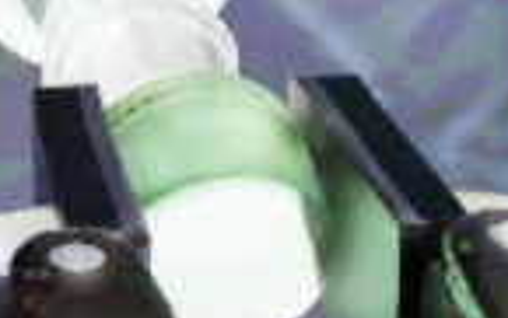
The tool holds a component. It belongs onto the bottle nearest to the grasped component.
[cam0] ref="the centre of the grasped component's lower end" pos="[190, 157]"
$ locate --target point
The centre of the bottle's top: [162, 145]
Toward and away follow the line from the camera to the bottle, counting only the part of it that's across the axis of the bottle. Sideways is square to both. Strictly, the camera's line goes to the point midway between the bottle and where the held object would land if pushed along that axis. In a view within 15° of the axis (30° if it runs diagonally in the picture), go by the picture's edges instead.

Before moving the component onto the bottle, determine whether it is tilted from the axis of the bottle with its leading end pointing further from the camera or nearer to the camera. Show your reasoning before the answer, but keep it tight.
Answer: If it were straight, the component would be seen about 32° from end-on
It's seen about 39° from end-on
Its rear end leans 39 - 32 = 7° further from the camera, so its leading end points nearer to the camera
Answer: nearer
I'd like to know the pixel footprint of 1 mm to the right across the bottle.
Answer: 8.4
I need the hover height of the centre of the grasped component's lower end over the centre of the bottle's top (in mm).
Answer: 3.9
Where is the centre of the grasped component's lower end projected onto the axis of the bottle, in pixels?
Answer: [167, 162]
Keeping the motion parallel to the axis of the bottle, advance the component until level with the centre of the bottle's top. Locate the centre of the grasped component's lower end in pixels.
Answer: [185, 140]
